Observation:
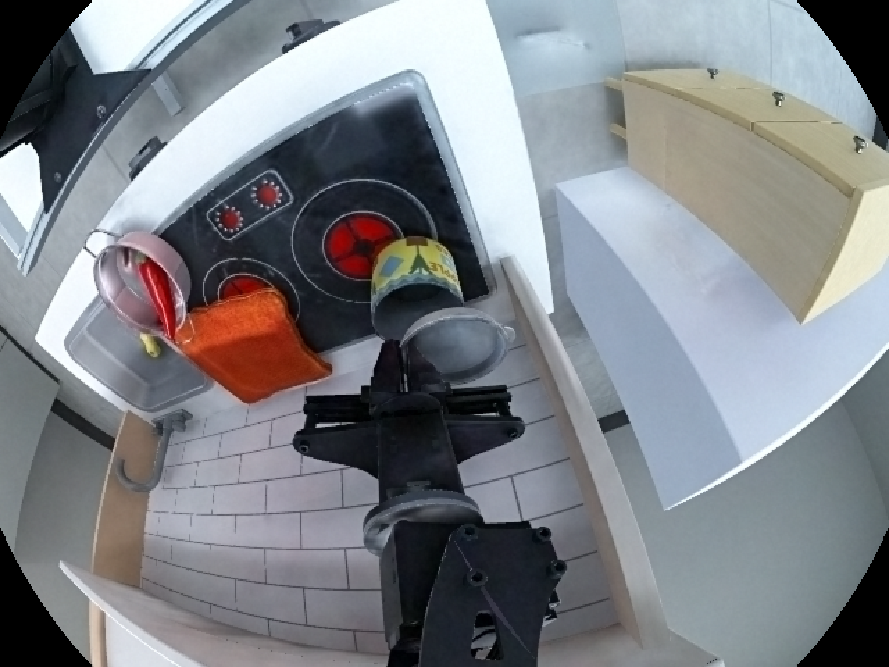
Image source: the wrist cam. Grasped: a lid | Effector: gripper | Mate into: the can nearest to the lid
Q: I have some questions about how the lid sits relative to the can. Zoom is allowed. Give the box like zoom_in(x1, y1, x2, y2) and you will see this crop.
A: zoom_in(330, 200, 560, 430)
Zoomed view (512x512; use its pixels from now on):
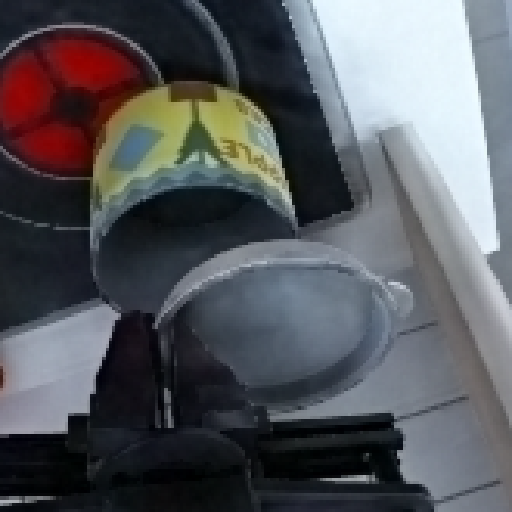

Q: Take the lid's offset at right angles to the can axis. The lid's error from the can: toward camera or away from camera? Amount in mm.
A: Toward camera, 5.3 mm.

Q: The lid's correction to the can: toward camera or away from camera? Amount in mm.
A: Away from camera, 5.3 mm.

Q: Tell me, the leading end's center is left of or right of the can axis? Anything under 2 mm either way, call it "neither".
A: right
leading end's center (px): [270, 318]
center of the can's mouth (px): [197, 264]
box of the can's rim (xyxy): [96, 187, 294, 329]
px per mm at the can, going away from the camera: 2.4
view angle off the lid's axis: 51 degrees
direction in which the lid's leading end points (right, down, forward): [-0.13, -0.75, 0.65]
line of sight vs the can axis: 45 degrees
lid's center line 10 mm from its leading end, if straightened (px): [276, 348]
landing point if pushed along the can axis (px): [256, 242]
